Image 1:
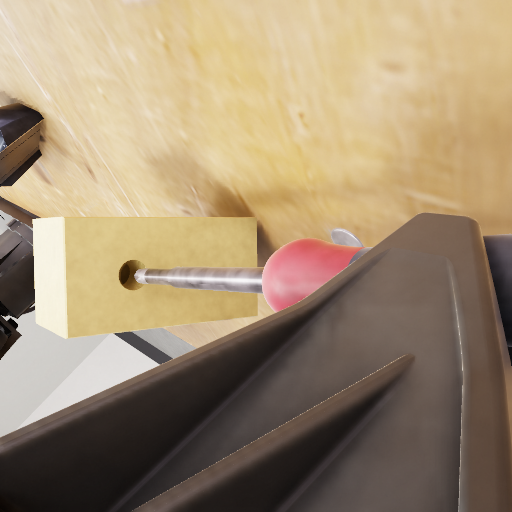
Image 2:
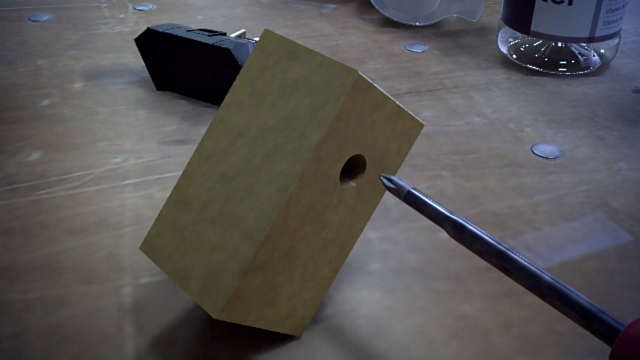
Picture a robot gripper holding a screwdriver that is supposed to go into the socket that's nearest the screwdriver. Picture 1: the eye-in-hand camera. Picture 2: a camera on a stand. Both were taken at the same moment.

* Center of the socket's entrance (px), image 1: (133,275)
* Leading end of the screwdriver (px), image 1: (135,275)
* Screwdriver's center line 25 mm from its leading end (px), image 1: (173,277)
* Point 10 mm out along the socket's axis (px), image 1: (145,276)
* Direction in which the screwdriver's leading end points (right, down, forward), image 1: [-0.61, 0.01, 0.79]
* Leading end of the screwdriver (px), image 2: (380,176)
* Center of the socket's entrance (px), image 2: (353,171)
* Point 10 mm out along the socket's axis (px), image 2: (378,185)
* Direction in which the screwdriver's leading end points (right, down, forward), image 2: [-0.66, -0.48, 0.59]
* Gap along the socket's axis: 8.8 mm
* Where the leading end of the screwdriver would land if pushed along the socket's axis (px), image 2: (358,163)
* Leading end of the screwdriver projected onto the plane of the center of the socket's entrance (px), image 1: (125,274)

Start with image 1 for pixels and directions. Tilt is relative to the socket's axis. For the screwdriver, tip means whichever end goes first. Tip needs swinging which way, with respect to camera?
Away from the camera.

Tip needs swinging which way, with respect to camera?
Away from the camera.

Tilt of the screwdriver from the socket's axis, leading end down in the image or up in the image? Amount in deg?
3 deg down

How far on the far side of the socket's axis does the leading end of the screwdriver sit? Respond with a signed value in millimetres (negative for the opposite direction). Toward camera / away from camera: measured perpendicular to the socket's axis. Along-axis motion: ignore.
-2.8

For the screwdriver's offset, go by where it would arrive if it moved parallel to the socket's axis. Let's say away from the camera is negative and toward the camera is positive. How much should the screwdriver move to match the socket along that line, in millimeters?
-2.8 mm
